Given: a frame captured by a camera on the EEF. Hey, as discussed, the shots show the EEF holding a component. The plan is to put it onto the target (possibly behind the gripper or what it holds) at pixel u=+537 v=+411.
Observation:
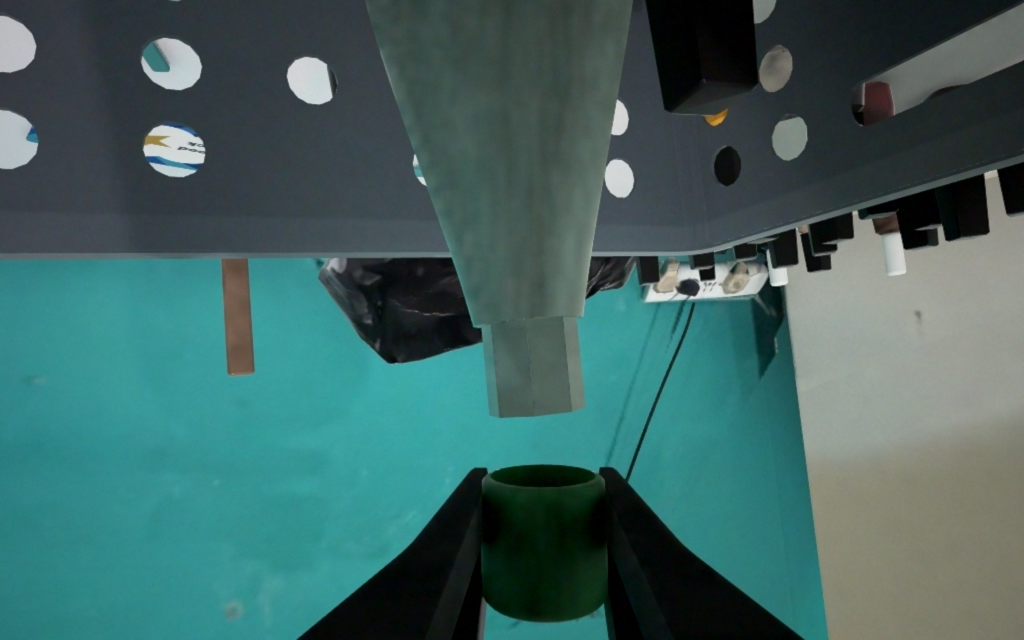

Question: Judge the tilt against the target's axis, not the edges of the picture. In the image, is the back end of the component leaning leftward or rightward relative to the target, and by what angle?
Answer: Leftward, 5°
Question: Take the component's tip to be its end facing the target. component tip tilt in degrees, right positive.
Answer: 5
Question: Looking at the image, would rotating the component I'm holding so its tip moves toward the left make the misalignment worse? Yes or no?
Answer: No
